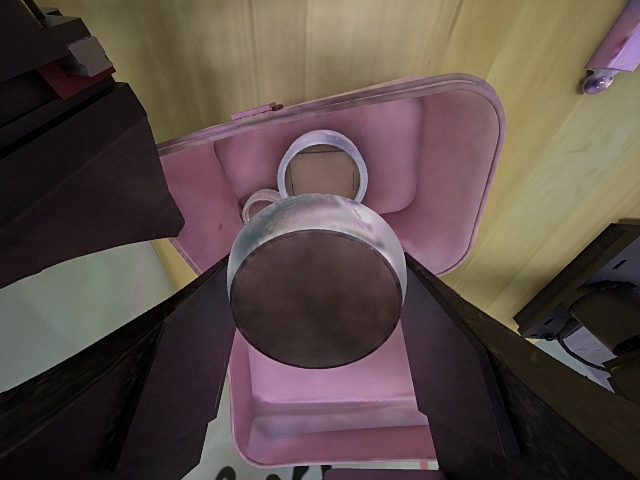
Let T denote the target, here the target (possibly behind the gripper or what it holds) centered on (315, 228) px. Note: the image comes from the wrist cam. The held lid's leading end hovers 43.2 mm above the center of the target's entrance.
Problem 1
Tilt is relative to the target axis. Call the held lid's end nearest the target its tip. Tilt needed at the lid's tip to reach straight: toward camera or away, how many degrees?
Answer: Toward, 14°
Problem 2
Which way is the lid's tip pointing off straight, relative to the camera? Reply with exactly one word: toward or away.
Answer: away
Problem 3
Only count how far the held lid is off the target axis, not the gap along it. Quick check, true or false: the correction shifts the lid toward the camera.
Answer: False
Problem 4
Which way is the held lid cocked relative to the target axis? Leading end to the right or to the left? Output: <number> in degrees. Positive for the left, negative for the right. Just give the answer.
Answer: 0
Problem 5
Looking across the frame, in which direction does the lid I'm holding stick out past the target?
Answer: To the right.
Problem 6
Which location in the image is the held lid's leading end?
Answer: (316, 281)
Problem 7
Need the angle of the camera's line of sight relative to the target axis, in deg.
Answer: 34
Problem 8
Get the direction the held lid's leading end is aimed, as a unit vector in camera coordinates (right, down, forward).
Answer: [0.01, -0.39, 0.92]
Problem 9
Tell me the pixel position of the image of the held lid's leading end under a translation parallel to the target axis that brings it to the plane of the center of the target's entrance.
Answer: (319, 226)
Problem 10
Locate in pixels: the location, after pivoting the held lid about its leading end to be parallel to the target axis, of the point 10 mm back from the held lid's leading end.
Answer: (316, 301)
